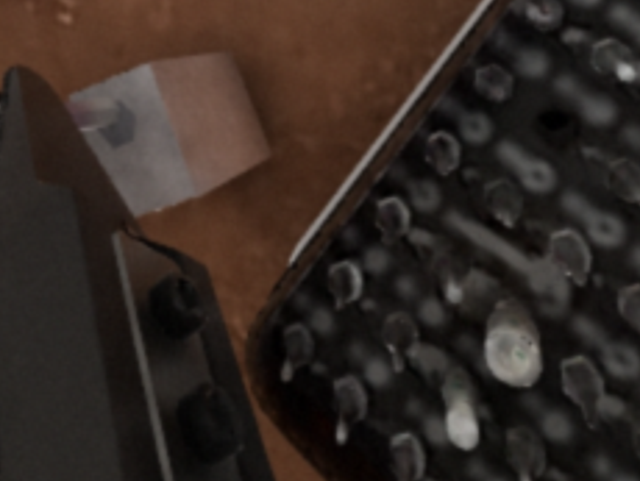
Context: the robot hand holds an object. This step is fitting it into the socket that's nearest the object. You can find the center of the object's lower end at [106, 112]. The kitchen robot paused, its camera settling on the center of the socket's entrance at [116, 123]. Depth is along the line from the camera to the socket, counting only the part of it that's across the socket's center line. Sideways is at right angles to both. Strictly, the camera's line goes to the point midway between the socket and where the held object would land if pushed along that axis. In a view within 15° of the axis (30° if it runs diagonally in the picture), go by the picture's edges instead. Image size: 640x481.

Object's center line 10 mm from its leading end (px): [76, 116]
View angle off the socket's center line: 27 degrees
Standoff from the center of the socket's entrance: 2.5 mm
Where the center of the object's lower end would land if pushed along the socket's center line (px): [113, 110]
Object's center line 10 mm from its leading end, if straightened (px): [77, 119]
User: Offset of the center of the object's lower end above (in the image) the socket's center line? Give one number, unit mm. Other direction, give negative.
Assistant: 2.0
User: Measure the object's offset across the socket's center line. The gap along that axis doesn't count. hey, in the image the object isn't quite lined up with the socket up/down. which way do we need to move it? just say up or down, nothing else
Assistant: down
